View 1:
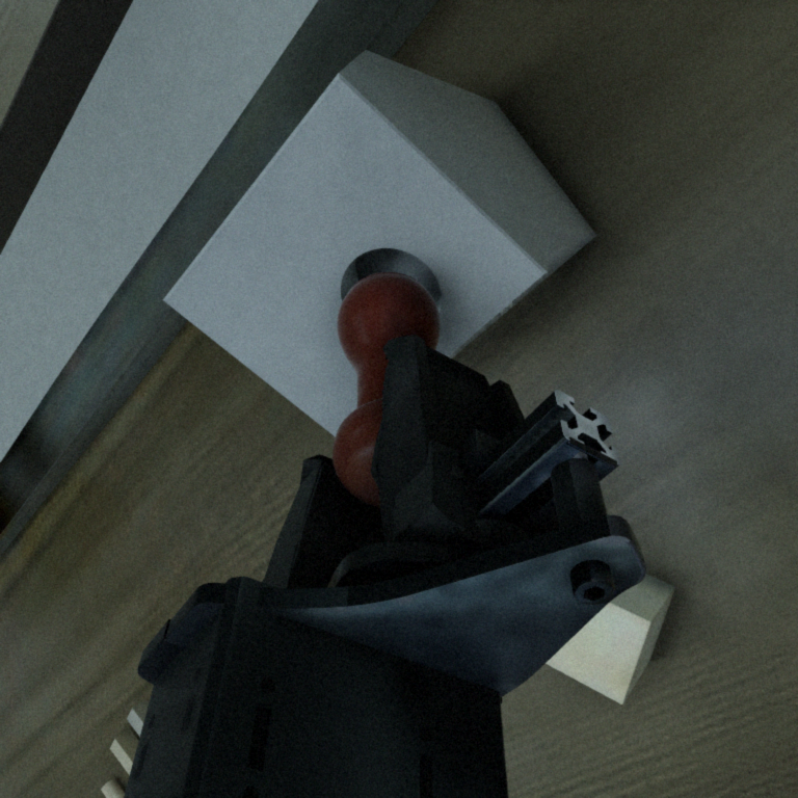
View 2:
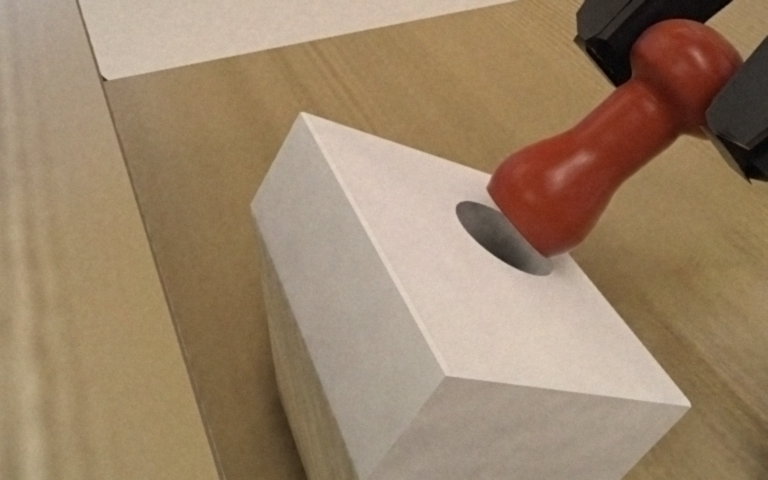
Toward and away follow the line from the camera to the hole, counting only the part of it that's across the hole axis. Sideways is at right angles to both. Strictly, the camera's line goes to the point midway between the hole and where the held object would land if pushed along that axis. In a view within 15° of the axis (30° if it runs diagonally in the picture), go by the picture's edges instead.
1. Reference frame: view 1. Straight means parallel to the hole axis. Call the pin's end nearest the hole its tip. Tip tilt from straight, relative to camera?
8° toward the camera.
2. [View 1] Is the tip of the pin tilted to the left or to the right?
The tip is tilted to the left.
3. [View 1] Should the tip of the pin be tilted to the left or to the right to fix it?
The tip should be tilted to the right.
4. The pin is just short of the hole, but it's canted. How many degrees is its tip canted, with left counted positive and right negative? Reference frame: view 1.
+18°
